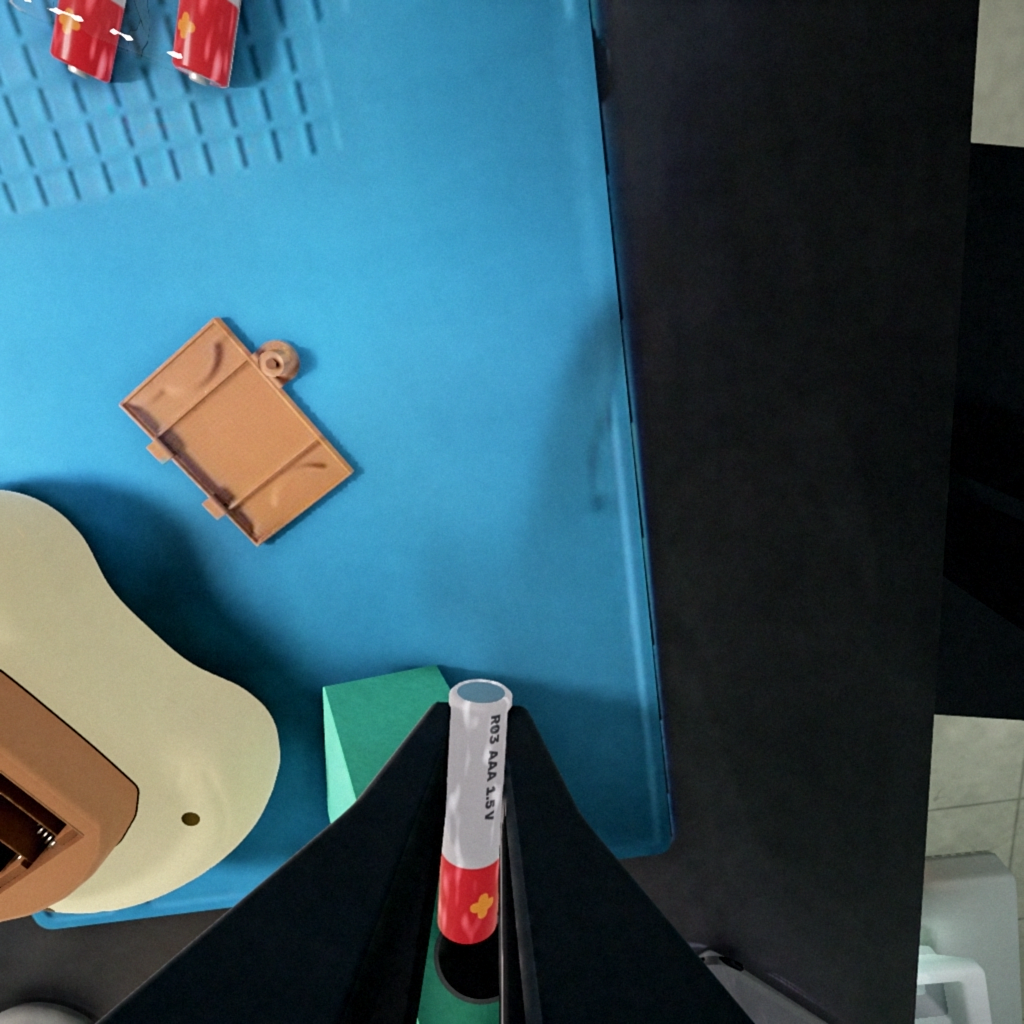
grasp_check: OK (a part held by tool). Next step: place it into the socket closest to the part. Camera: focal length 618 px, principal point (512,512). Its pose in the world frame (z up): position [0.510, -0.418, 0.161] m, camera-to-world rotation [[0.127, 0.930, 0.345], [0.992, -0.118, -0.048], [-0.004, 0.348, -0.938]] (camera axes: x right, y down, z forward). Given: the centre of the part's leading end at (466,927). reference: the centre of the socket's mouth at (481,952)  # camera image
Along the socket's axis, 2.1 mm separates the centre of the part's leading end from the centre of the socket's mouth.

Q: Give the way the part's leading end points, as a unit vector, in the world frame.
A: [0.96, -0.19, 0.20]

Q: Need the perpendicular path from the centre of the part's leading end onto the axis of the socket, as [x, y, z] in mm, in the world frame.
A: [0.6, 2.8, 2.9]

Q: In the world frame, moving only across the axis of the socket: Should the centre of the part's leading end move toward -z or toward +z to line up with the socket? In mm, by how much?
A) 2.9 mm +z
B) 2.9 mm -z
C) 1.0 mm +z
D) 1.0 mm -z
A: A

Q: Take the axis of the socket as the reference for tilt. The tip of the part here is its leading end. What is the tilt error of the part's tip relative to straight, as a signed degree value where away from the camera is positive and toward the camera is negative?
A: -12°

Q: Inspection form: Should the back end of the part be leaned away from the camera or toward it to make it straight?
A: The back end should be leaned 12° toward the camera.

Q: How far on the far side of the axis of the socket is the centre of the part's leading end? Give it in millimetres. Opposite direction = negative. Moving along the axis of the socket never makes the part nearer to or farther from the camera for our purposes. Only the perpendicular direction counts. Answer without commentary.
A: +2.8

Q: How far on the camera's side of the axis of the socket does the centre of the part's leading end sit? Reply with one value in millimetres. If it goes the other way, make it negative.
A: -2.8

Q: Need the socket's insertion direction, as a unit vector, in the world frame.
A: [0.98, -0.20, 0.00]

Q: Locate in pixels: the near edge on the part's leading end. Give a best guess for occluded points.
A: (464,951)

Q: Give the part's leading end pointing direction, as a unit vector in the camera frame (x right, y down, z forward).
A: [-0.06, 0.99, 0.15]

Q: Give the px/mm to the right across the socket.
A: 5.8

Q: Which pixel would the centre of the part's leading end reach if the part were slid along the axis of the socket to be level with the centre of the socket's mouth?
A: (466,935)
